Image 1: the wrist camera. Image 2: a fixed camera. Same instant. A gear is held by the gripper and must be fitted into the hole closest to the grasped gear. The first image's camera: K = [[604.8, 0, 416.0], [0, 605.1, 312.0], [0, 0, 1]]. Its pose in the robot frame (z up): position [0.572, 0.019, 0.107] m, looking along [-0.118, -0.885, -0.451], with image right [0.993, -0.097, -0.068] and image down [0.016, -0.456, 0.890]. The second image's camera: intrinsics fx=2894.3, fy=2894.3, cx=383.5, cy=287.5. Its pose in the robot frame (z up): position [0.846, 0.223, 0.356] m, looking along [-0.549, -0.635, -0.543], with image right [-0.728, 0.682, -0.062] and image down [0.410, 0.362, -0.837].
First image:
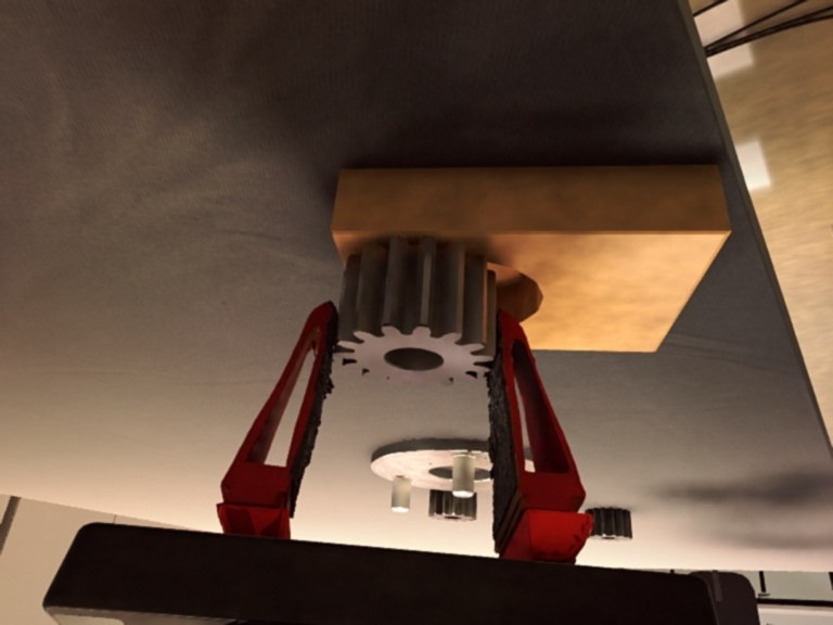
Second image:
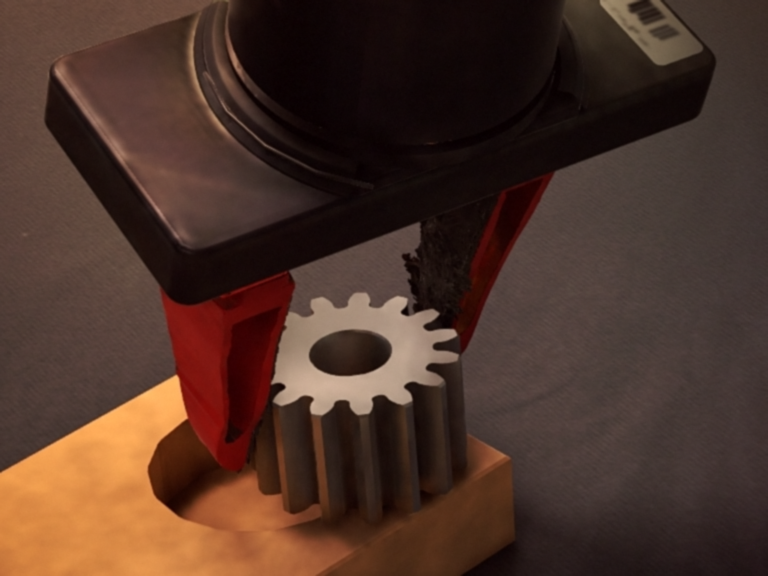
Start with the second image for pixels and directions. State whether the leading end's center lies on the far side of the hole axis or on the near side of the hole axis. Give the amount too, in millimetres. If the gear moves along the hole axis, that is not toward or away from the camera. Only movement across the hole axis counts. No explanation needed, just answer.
near side, 3.3 mm
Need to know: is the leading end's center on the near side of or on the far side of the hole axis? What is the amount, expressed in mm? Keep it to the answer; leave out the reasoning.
near side, 3.3 mm
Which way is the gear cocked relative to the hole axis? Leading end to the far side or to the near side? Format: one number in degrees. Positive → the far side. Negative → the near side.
-0.2
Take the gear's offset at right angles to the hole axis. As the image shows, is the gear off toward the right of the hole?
Yes
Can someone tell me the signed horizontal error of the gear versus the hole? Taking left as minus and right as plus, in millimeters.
+19.5 mm
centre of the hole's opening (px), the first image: (468, 299)
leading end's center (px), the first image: (419, 276)
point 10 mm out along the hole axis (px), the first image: (467, 329)
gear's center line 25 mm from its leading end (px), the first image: (413, 358)
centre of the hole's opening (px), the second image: (260, 462)
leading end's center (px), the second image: (360, 459)
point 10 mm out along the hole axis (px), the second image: (255, 420)
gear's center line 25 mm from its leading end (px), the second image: (350, 353)
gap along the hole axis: 0.6 mm
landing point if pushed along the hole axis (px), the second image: (360, 462)
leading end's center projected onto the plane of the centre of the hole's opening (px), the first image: (419, 274)
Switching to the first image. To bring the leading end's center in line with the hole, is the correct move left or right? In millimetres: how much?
right, 14.4 mm
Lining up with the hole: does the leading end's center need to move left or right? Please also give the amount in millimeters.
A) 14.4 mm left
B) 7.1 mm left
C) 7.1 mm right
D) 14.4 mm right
D
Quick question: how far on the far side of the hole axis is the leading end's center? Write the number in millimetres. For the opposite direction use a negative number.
-13.6
